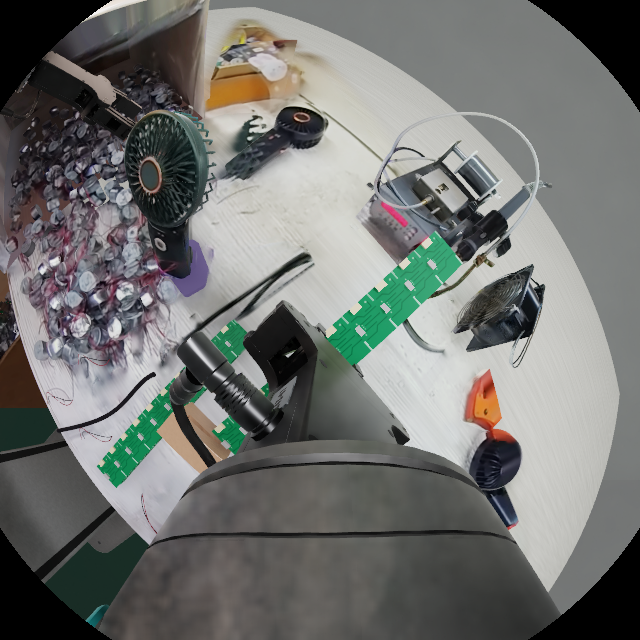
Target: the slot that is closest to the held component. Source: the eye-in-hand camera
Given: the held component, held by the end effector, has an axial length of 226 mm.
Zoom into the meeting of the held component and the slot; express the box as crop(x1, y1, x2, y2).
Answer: crop(170, 380, 290, 500)
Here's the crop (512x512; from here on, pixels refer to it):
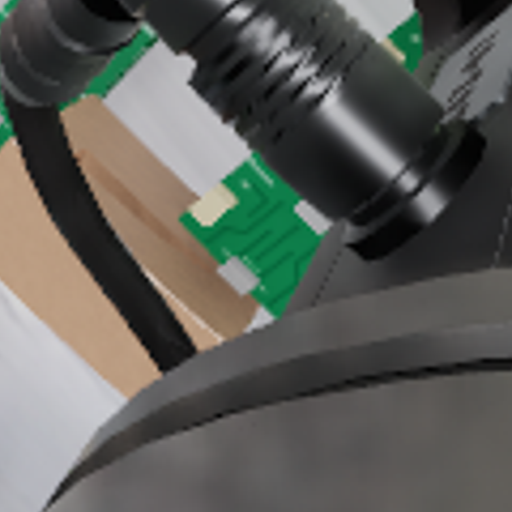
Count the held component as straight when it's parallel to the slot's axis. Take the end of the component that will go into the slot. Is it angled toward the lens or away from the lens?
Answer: Away from the lens
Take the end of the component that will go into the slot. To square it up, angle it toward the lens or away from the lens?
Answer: Toward the lens
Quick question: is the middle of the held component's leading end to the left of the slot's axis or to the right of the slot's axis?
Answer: Right
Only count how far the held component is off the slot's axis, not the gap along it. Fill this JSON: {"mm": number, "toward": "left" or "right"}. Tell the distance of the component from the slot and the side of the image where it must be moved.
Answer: {"mm": 20.2, "toward": "left"}
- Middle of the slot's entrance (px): (143, 216)
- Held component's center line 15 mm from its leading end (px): (282, 240)
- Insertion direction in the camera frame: [-0.68, 0.72, -0.14]
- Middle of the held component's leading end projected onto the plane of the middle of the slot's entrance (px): (223, 290)
